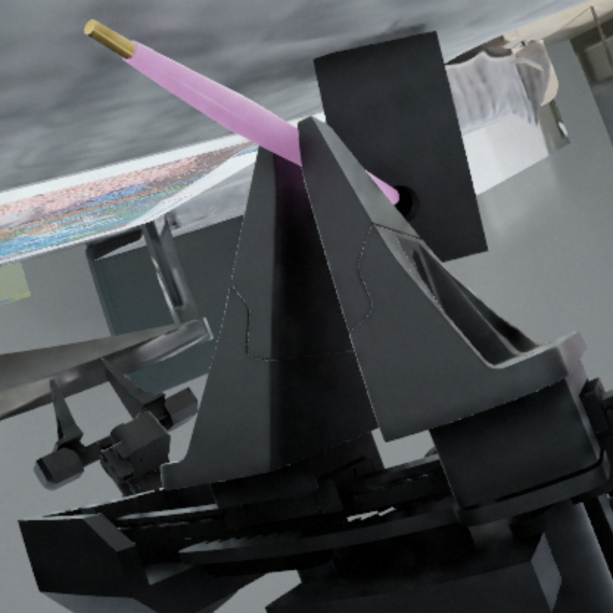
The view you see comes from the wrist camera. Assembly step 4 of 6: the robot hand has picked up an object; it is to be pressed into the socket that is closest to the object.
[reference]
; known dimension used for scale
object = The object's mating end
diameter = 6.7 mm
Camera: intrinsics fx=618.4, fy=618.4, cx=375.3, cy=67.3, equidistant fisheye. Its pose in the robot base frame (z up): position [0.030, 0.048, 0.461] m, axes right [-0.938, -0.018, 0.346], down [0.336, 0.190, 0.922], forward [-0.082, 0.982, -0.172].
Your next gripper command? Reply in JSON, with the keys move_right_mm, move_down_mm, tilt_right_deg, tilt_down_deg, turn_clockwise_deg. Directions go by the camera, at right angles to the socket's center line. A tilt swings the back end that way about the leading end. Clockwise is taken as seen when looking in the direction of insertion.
{"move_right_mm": 2.8, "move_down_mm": 2.3, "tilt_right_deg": 24, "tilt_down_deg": 12, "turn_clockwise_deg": 0}
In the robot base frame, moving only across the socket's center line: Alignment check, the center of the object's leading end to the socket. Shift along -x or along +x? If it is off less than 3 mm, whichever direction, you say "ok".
ok
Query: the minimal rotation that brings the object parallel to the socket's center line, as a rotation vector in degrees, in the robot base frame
[-20, 0, -19]
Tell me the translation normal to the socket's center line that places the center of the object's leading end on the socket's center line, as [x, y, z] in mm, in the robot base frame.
[-1.8, 0.0, 3.1]
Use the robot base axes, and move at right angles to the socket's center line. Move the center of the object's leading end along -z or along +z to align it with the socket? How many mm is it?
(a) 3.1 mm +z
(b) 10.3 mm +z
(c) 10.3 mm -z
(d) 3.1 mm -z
a
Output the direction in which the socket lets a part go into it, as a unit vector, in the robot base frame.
[0.00, 1.00, 0.00]
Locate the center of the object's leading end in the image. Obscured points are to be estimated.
[391, 197]
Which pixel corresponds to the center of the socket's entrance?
[400, 204]
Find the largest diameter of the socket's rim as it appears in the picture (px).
39
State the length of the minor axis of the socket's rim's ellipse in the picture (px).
38
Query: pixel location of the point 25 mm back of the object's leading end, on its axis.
[357, 179]
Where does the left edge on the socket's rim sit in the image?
[381, 204]
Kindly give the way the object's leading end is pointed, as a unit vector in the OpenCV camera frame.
[0.40, 0.38, 0.84]
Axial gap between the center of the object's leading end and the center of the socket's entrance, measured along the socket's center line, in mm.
Can't tell exactly when looking along the axis: probably 0 to 10 mm. A look from the side would settle it.
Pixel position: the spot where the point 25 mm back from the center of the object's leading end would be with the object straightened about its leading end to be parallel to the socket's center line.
[396, 199]
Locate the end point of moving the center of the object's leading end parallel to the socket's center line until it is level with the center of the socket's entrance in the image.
[391, 197]
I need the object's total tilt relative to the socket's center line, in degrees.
28
